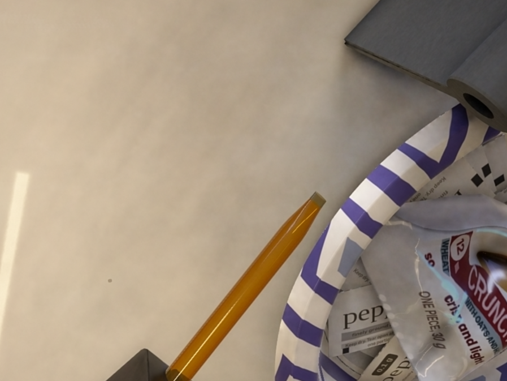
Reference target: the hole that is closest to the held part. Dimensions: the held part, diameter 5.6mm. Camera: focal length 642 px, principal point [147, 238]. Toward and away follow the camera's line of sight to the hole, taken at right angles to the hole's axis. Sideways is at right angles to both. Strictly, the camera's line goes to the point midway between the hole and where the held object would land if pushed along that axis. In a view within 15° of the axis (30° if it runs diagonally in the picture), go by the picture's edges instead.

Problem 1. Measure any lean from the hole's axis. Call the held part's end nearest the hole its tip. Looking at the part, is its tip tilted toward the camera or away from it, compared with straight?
away
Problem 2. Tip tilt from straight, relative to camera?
11° away from the camera.
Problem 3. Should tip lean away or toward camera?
toward
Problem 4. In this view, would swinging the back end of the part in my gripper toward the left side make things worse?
No
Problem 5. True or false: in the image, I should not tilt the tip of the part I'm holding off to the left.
True
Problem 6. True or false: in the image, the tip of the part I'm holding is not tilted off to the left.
False
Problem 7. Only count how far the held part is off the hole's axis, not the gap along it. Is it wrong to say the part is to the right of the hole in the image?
Yes
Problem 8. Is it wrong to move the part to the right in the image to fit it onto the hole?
No
